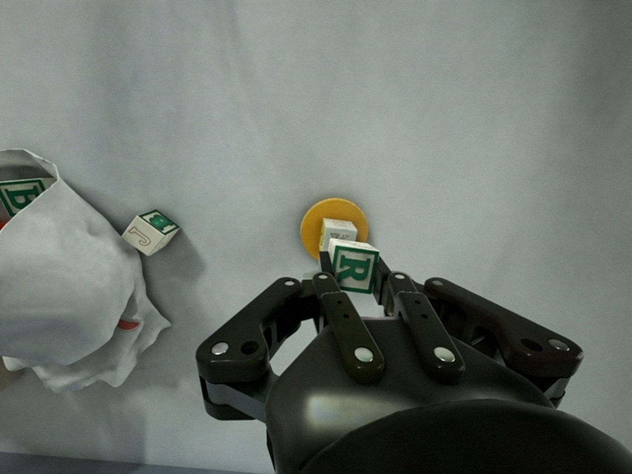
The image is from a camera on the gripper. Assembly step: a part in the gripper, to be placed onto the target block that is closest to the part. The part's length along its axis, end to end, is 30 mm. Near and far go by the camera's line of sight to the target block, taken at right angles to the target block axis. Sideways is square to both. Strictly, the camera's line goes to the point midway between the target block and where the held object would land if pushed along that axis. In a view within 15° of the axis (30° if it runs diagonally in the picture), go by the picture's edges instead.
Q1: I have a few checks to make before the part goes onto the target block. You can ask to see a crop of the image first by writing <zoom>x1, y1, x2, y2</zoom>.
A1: <zoom>290, 200, 390, 300</zoom>
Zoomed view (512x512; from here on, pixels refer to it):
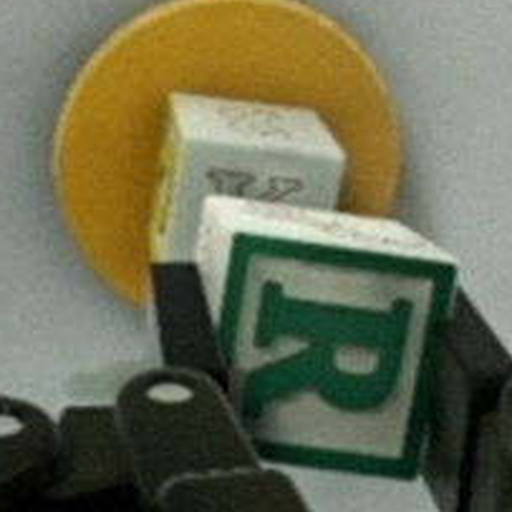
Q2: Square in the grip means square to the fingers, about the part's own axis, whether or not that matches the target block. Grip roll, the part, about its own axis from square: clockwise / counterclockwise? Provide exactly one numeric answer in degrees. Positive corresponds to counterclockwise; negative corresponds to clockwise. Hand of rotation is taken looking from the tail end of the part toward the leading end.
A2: -8
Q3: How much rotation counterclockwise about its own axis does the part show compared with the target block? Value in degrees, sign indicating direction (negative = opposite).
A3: -1
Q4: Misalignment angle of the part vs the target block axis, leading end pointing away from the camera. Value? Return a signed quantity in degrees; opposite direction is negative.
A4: 11
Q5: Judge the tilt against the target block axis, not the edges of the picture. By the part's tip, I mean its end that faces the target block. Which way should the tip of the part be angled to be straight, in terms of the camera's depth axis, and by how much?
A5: Toward the camera, 11°
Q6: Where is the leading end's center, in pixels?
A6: [286, 304]
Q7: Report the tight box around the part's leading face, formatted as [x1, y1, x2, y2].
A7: [173, 192, 400, 412]
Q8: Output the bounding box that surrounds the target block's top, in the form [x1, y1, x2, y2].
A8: [155, 133, 349, 308]
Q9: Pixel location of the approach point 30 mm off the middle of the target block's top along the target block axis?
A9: [277, 291]
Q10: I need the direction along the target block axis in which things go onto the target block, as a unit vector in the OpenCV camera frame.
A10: [-0.05, -0.33, 0.94]
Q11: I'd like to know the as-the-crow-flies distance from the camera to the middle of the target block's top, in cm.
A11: 21.4 cm
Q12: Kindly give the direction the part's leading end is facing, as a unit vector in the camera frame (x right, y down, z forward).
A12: [-0.04, -0.13, 0.99]
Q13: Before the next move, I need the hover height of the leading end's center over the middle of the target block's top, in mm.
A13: 35
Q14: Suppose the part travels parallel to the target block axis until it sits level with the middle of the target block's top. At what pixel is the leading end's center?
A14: [252, 222]
